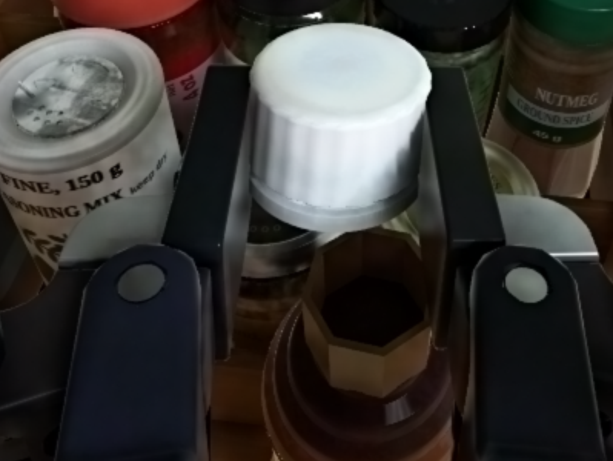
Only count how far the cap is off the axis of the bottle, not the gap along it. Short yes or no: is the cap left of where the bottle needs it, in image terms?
Yes
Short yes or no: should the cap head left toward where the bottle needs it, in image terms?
No
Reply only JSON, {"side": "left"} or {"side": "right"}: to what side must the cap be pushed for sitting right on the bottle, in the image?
{"side": "right"}
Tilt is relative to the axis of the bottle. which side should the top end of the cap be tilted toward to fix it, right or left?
left
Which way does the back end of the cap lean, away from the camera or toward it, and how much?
Away from the camera, 12.8 degrees.
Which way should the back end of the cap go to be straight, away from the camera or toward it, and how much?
Toward the camera, 12.8 degrees.
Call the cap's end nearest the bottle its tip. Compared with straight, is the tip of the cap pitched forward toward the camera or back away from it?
The tip is pitched forward toward the camera.
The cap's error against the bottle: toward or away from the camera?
Away
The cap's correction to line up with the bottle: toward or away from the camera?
Toward
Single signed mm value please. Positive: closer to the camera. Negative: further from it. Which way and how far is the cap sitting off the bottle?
-7
